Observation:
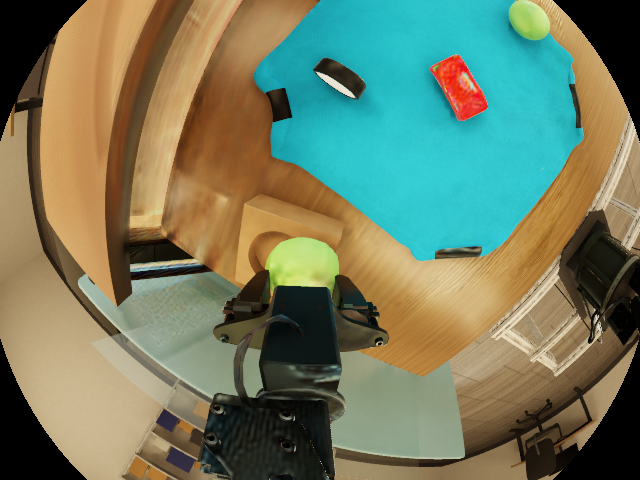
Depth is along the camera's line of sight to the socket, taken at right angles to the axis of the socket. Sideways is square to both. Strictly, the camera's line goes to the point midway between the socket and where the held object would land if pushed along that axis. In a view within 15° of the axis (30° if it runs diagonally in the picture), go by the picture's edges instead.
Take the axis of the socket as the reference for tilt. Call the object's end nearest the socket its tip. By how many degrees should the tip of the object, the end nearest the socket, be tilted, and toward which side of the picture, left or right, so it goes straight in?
13° to the right
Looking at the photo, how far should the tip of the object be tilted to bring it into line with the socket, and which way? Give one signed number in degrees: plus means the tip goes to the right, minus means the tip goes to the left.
13°
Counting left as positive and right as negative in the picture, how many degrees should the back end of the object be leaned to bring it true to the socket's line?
13°
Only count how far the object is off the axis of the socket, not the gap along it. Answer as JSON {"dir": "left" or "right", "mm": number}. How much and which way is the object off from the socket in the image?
{"dir": "right", "mm": 22}
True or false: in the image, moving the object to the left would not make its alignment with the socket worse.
True
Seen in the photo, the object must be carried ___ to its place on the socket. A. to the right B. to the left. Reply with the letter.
B
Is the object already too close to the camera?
Yes
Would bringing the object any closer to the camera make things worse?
Yes
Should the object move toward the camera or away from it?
away
